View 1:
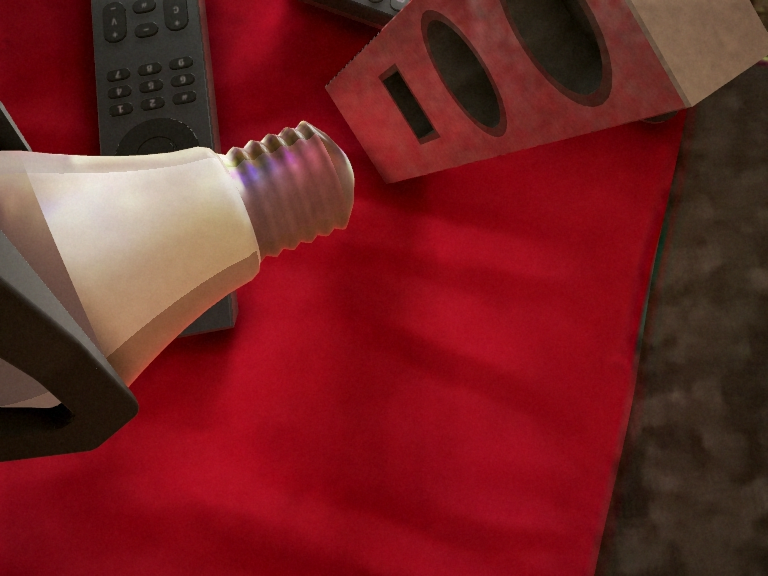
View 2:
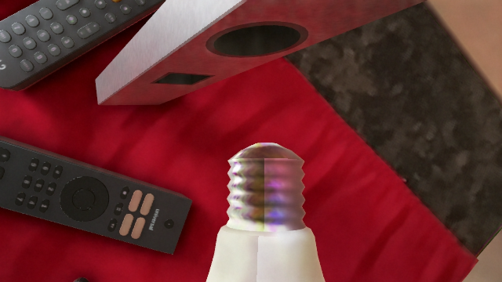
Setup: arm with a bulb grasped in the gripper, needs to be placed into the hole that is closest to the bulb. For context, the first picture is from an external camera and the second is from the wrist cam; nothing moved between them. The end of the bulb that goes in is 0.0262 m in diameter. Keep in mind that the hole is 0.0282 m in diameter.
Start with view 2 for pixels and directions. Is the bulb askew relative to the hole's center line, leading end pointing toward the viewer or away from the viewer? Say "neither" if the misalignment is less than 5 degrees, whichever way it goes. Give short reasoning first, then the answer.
If it were straight, the bulb would be seen about 92° from end-on
It's seen about 82° from end-on
Its rear end leans 92 - 82 = 10° toward the viewer, so its leading end points away from the viewer
Answer: Away

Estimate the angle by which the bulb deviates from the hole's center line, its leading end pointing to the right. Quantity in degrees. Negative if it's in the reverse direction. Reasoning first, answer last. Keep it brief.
Leading end at (266, 144)
30 mm back along its center line: (265, 233)
If it were straight, that would be at (274, 229)
The difference has a component of 8.7 px to the left
At about 2.93 px/mm, that's 8.7 / 2.93 = 3.0 mm
Its rear end leans asin(3.0 / 30) = 6° that way, so its leading end points to the right
Answer: 6

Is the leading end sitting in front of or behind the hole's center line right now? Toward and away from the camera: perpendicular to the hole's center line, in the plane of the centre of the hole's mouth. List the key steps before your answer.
View 2: leading end at (266, 144), hole at (256, 42)
View 1: leading end at (346, 166), hole at (462, 74)
Let g be the gap along the axis, d the offset away from view 2's camera, and s the offset to the right in view 2
s ≈ -0.2 mm
In view 2 it looks 33.6 mm out along the axis: 0.95 g + 0.31 d = 33.6
In view 1 it looks 3.1 mm across the axis (down is positive): 0.66 d + 0.75 s = 3.1
Solving: g = 33.8 mm, d = 4.9 mm
Answer: Behind

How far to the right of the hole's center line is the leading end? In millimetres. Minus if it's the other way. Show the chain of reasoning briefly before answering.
Leading end at (266, 144), hole at (256, 42)
Gap along the axis ≈ 33.8 mm
Pushed straight in, it lands at (256, 47)
Its miss has a component of 0.7 px to the left
Scale that way ≈ 2.97 px/mm
Offset = 0.7 / 2.97 = 0.2 mm
Answer: -0.2

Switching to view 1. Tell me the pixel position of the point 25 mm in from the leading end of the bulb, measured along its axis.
(245, 205)

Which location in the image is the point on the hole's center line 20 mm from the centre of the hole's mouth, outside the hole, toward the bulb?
(391, 121)

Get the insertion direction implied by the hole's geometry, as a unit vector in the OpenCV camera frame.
[0.82, -0.56, 0.14]

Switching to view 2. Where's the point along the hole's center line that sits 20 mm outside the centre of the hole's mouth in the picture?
(262, 103)

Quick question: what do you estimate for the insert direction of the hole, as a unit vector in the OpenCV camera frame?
[-0.10, -0.99, -0.02]

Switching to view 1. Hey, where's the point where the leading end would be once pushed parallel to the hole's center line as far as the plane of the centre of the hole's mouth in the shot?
(465, 89)

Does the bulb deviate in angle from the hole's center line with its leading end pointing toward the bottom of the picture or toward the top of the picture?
Down

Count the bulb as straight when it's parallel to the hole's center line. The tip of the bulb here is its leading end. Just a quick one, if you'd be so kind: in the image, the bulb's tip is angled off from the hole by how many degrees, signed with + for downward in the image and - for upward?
+11°

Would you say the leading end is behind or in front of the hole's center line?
Behind

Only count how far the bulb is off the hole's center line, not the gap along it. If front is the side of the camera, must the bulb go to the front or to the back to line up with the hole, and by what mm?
To the front, 3.9 mm.
